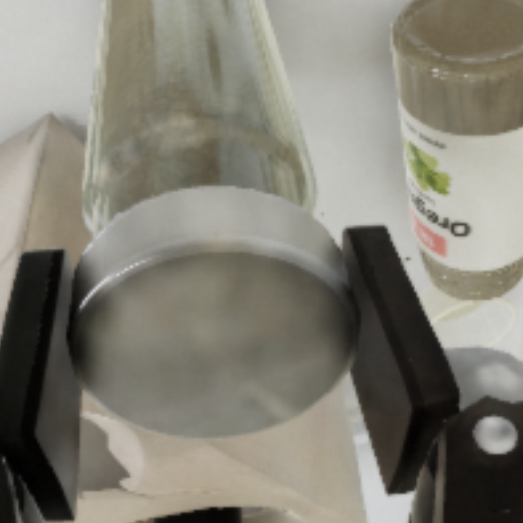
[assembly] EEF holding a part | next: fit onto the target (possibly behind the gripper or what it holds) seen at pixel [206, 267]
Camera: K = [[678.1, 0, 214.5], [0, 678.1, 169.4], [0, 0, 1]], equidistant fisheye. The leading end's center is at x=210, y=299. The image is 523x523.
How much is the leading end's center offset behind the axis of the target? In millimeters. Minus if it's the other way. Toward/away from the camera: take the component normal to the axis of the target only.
+0.1

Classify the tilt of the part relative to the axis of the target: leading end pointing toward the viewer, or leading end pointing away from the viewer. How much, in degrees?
9° away
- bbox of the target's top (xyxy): [90, 183, 320, 332]
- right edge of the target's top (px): x=320, y=255
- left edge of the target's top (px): x=91, y=277
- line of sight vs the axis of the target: 50°
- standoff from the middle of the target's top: 6.5 mm
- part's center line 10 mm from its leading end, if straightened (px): x=215, y=350
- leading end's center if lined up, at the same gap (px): x=209, y=298
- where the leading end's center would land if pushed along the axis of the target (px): x=207, y=268
